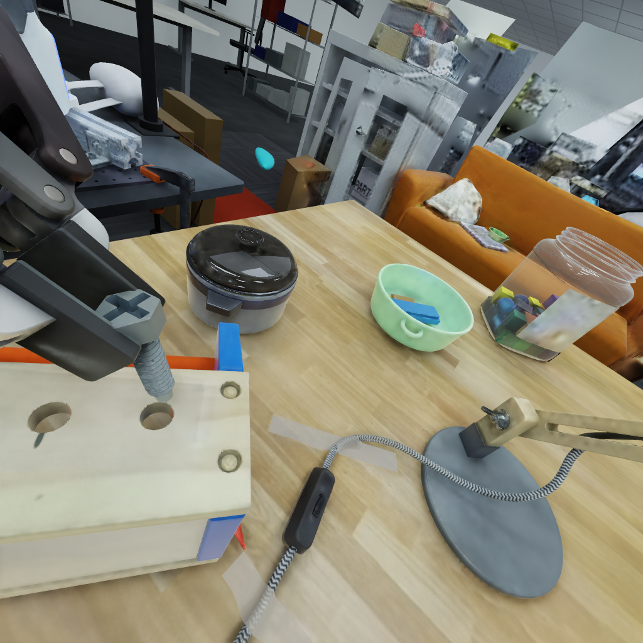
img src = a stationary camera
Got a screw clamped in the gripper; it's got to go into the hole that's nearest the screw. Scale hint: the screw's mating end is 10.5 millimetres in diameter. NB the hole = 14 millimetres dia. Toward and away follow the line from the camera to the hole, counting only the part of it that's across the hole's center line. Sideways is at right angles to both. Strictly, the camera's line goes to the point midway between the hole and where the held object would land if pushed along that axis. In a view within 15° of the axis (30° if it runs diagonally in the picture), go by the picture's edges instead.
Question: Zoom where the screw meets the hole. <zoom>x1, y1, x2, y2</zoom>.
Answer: <zoom>90, 320, 210, 440</zoom>
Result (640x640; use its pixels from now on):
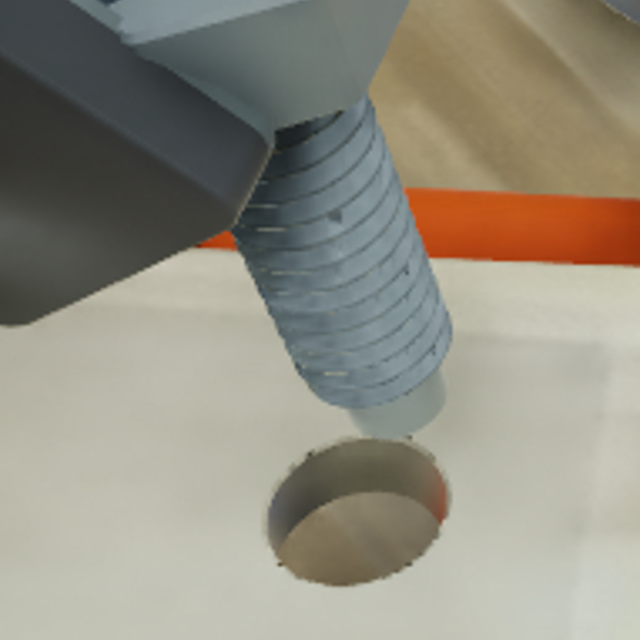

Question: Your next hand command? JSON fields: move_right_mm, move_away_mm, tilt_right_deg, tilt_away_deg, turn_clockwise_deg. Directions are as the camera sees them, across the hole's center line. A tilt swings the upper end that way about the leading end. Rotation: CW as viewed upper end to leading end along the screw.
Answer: {"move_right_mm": -3.4, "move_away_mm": 0.3, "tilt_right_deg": 11, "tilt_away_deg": -5, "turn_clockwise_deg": 0}
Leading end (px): [400, 403]
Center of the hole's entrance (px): [358, 508]
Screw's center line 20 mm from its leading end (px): [336, 251]
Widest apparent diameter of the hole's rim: 187 px
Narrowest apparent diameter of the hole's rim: 141 px
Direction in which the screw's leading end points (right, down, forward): [-0.11, 0.73, 0.68]
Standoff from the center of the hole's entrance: 0.0168 m
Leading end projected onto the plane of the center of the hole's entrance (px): [402, 504]
